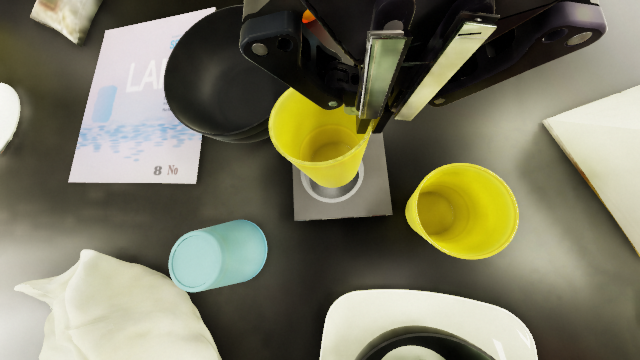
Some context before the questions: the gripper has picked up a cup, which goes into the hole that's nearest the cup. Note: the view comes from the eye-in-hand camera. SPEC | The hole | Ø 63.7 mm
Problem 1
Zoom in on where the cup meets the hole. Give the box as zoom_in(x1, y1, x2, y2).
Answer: zoom_in(270, 70, 410, 210)
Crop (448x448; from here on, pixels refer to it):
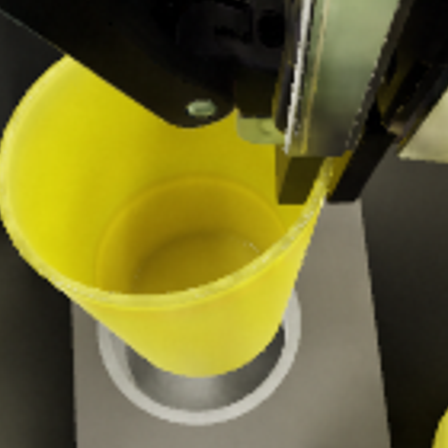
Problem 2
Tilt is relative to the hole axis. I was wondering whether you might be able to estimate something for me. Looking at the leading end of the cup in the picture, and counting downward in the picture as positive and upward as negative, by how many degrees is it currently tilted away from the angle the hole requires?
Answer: +10°
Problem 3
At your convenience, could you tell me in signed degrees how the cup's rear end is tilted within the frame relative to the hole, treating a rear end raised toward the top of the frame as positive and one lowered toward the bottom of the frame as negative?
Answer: +10°
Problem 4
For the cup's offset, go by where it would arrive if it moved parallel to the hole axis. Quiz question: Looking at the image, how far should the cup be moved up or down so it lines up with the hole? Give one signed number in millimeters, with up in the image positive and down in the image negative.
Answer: -4.0 mm
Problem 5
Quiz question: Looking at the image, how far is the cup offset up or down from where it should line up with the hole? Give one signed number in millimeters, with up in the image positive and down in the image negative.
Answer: +4.0 mm
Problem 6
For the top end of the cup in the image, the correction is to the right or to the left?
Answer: right
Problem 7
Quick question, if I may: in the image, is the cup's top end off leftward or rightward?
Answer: It is off 2° leftward.
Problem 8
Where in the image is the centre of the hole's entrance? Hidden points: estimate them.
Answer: (196, 322)
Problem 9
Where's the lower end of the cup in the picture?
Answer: (202, 301)
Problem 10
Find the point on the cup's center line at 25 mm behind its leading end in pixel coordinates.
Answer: (192, 266)
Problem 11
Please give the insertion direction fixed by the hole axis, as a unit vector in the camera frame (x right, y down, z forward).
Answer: [0.15, 0.19, 0.97]
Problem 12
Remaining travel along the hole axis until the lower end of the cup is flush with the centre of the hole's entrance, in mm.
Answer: Unclear from nearly end-on: roughly 0 to 26 mm. A side view would help.
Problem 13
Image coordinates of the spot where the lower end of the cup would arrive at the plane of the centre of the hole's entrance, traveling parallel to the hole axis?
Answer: (205, 311)
